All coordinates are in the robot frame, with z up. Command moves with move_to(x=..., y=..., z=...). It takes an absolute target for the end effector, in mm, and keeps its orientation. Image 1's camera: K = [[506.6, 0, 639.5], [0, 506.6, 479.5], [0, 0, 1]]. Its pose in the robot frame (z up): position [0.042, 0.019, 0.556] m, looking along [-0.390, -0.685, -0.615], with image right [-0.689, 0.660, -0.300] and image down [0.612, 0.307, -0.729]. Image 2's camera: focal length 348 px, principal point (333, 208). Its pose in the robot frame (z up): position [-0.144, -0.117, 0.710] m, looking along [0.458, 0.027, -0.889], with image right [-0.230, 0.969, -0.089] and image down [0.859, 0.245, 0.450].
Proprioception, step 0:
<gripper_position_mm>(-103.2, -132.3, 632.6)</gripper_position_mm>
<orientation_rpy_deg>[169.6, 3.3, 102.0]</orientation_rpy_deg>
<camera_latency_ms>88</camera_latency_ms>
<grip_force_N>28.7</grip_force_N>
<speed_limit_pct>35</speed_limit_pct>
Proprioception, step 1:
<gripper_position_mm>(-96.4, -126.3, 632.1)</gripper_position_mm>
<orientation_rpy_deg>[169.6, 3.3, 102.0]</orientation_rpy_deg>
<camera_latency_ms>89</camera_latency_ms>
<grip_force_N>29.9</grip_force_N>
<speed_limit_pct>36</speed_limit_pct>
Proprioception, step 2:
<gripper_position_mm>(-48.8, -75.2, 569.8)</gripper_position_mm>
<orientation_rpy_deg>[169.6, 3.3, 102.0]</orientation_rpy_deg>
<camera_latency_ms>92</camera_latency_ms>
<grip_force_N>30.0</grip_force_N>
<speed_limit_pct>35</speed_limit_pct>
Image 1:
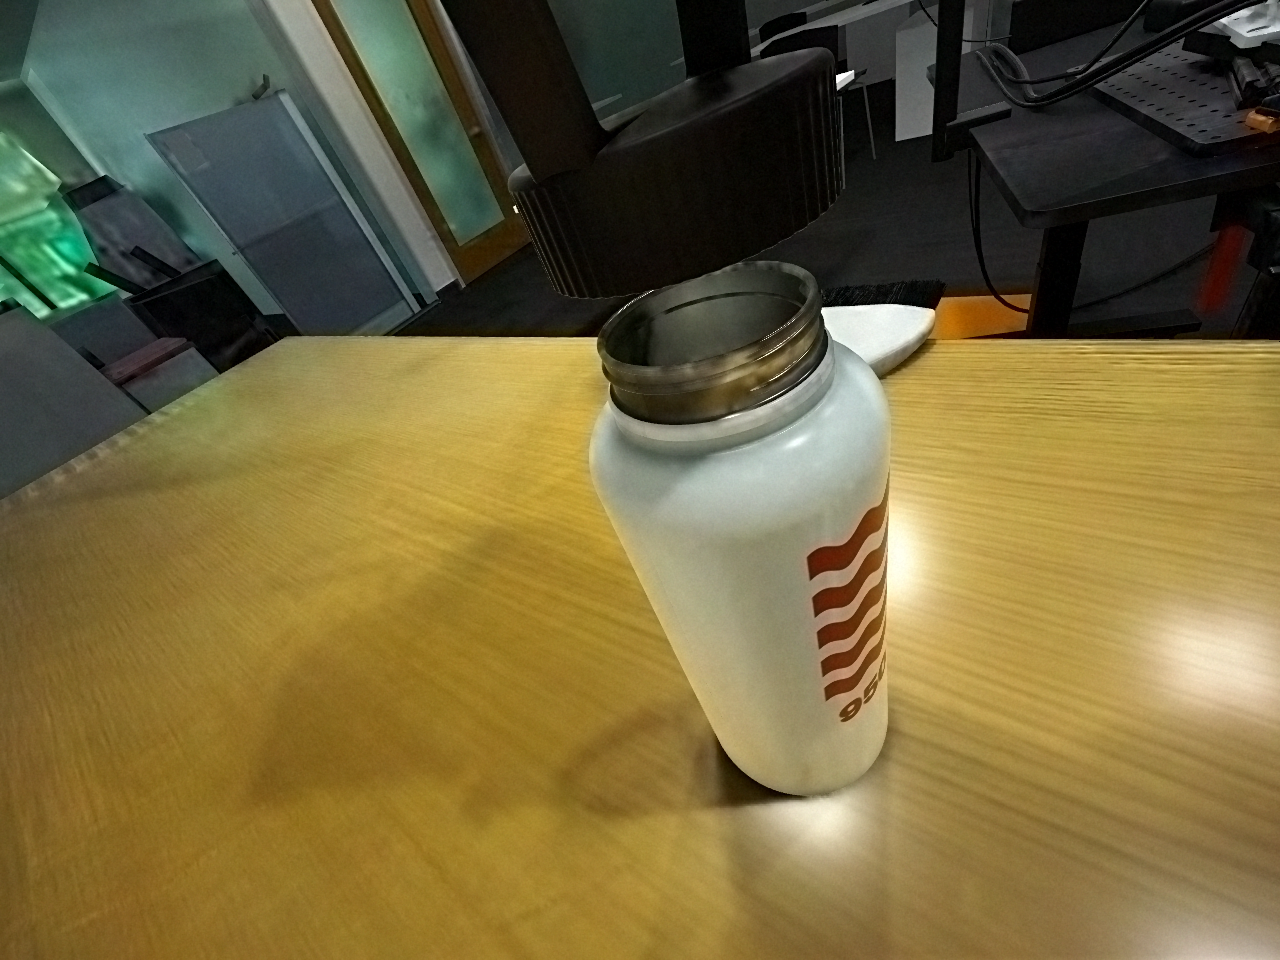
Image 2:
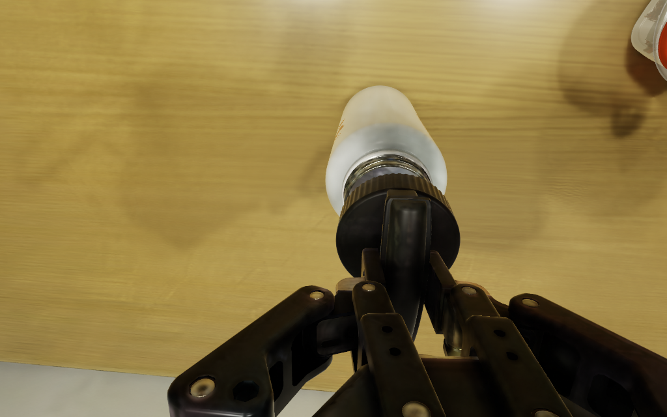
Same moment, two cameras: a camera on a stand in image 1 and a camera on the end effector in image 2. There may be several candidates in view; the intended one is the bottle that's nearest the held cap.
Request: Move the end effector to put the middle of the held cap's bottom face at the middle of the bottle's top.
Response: move_to(x=-50.6, y=-78.7, z=549.3)
